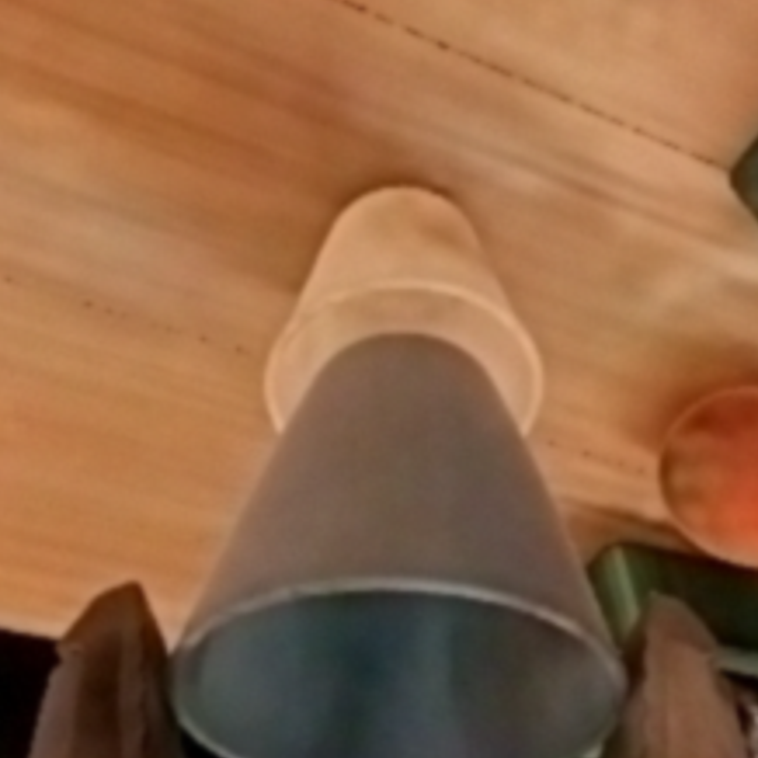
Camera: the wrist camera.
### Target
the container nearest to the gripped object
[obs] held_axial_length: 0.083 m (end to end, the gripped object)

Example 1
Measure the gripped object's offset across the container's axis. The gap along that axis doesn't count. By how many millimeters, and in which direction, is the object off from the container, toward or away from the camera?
28.1 mm toward the camera
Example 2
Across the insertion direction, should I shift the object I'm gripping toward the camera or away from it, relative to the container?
I should shift it away from the camera.
